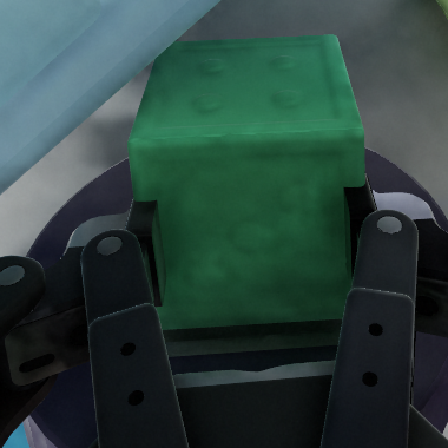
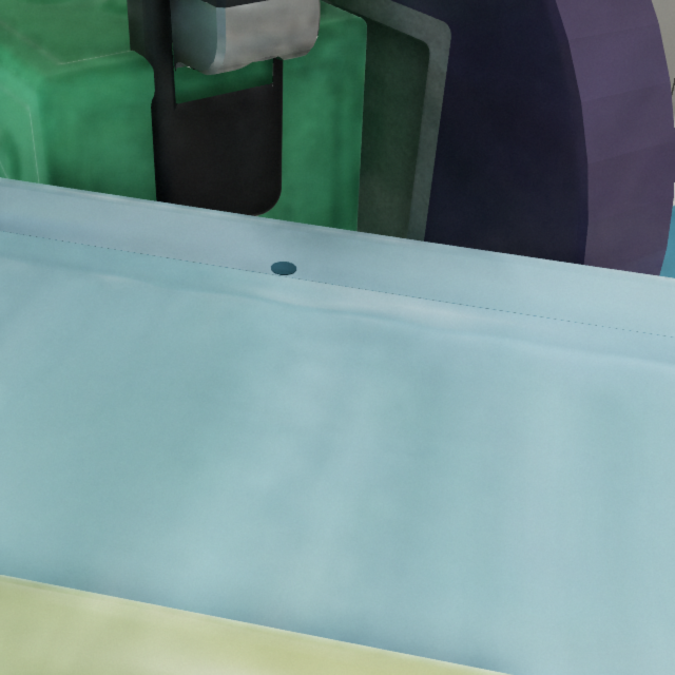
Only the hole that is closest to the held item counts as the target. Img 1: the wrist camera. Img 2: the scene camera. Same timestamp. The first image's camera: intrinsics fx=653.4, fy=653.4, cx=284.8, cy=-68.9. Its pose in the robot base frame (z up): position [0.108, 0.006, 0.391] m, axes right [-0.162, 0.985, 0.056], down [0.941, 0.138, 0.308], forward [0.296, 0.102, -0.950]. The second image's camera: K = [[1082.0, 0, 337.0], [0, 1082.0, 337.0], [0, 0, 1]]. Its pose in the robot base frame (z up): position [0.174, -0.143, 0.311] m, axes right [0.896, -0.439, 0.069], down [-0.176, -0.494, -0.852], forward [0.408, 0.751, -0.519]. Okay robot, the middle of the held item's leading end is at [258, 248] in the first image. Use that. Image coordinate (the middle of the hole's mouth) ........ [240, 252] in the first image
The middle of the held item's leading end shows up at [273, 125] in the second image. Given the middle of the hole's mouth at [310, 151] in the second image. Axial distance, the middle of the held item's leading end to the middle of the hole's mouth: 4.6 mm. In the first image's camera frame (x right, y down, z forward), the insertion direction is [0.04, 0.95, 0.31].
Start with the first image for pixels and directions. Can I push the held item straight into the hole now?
Not yet. Tilt the held item's rear end 3 deg nearer to the camera, pivoting on its leading end. Shift the held item 5.4 mm to the left and 4.2 mm further from the camera. Then slide it straight in.
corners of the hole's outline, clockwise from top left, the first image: [158, 192], [325, 182], [348, 329], [126, 345]
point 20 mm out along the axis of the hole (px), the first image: [235, 196]
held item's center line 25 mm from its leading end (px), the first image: [255, 173]
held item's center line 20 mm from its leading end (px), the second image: [177, 149]
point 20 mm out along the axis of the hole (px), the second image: [218, 172]
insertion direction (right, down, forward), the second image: [0.79, -0.27, 0.55]
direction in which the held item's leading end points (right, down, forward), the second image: [0.80, -0.31, 0.51]
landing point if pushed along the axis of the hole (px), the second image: [293, 121]
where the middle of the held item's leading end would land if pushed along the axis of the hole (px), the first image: [259, 261]

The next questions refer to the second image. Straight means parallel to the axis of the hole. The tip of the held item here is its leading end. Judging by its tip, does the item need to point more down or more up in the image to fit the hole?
down

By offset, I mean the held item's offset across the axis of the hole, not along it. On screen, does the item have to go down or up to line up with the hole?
Down

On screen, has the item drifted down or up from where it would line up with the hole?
Up
